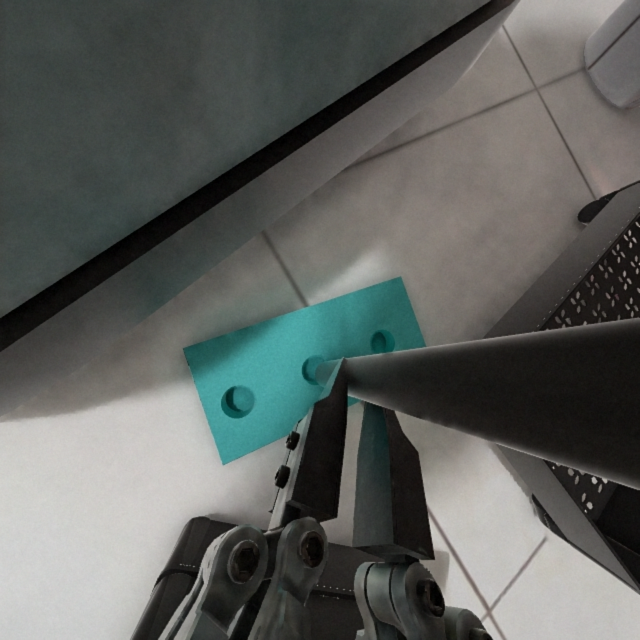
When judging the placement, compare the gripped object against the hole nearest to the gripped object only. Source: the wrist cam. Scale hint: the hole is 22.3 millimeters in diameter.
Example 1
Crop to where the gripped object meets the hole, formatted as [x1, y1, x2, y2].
[270, 330, 370, 430]
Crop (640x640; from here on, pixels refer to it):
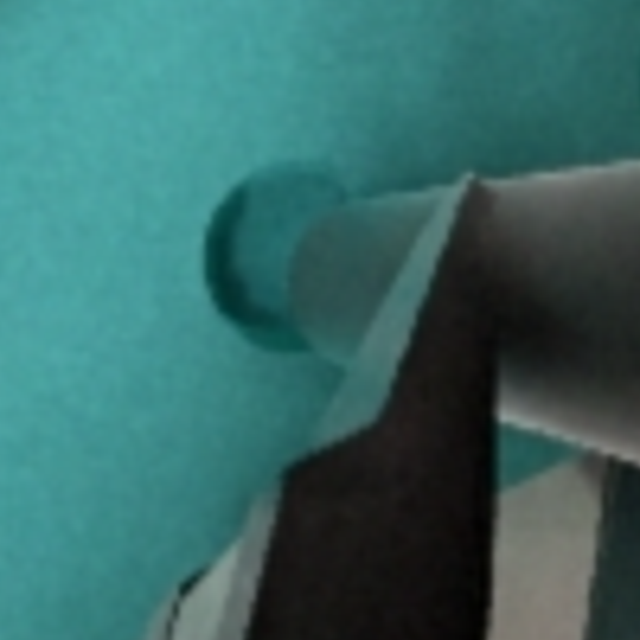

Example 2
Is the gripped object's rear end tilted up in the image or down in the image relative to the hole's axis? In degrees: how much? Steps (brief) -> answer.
Leading end at [368, 284]
50 mm back along its center line: [538, 298]
If it were straight, that would be at [529, 385]
The difference has a component of 85.6 px up in the image
At about 13.24 px/mm, that's 85.6 / 13.24 = 6.5 mm
Its rear end leans asin(6.5 / 50) = 7° that way, so its leading end points down in the image
So: Up, 7°

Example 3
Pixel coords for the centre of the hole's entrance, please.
[297, 255]

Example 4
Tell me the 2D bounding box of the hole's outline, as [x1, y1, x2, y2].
[202, 159, 390, 354]

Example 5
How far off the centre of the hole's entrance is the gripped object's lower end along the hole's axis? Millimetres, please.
Can't tell exactly when looking along the axis: about 4 to 21 mm. A side view would help.

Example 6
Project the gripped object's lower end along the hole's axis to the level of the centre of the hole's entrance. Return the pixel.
[351, 272]

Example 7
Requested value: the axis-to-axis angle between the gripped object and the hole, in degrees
8°
